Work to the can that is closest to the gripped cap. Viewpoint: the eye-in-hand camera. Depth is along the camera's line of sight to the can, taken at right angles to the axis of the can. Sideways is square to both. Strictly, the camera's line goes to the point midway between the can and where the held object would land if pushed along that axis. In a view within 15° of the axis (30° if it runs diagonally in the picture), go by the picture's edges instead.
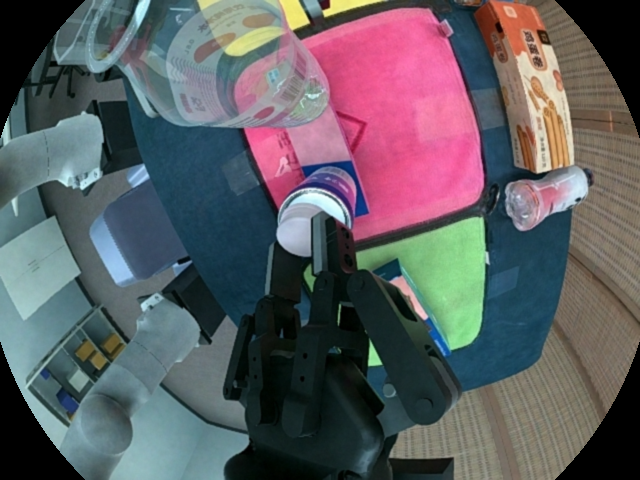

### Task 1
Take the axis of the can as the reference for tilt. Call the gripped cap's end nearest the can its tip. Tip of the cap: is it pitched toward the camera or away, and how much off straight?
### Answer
Toward, 16°
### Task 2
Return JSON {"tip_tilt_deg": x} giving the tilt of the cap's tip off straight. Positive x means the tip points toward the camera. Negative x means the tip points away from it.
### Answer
{"tip_tilt_deg": 16}
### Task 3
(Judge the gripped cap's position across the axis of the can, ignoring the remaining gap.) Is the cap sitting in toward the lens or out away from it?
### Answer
in
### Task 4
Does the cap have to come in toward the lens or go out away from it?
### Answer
out
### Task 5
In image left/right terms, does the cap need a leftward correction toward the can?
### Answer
No
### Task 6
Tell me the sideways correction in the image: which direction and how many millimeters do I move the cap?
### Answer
Right, 4.6 mm
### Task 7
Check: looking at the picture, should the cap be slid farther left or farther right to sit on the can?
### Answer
Farther right
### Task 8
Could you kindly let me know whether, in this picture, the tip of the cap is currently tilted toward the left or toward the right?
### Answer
The tip is tilted toward the left.
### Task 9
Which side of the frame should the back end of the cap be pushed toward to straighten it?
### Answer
Left
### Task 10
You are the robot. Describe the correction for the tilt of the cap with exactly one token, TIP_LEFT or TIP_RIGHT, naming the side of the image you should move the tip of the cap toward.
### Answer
TIP_RIGHT
